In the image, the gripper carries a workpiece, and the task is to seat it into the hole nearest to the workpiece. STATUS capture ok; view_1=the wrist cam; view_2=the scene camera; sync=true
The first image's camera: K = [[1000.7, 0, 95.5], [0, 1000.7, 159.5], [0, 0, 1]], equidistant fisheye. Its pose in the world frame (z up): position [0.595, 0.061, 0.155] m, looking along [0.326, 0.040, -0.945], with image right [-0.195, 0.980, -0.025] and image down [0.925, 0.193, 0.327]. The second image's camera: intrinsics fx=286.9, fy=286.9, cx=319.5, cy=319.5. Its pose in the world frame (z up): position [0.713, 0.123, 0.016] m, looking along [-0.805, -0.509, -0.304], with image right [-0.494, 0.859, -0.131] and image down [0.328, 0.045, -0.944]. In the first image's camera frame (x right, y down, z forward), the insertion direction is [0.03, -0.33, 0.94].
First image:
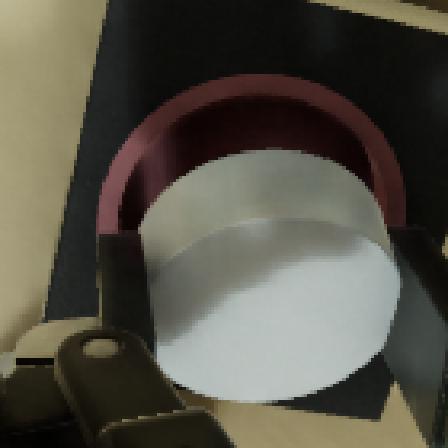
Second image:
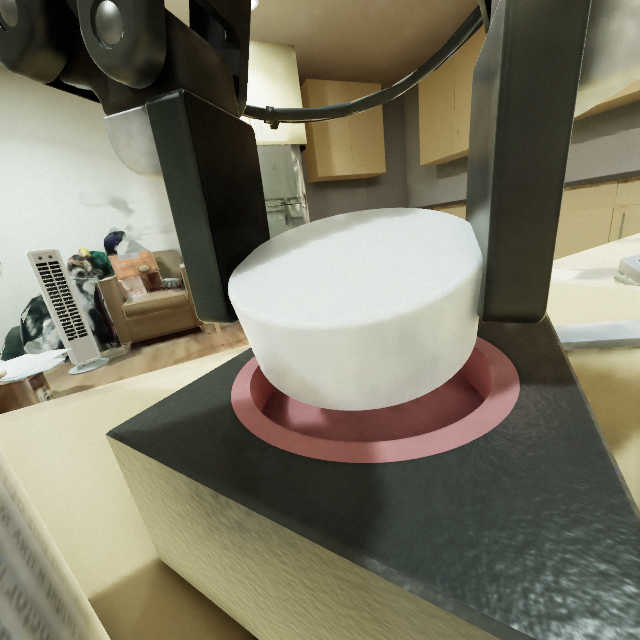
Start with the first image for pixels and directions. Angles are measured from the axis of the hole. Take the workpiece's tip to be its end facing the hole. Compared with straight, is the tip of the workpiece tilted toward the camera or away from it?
The tip is tilted 18° toward the camera.
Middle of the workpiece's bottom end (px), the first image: (260, 250)
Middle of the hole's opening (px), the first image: (254, 226)
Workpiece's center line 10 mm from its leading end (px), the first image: (267, 290)
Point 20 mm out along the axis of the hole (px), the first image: (269, 273)
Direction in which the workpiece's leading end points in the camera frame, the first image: [0.01, -0.61, 0.80]
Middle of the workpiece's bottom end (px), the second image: (358, 322)
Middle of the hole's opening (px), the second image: (362, 361)
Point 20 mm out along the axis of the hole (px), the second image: (354, 272)
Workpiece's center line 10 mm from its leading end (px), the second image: (351, 281)
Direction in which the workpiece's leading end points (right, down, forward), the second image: [0.21, 0.79, 0.57]
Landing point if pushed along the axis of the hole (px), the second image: (362, 362)
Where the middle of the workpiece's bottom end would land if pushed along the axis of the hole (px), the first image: (254, 229)
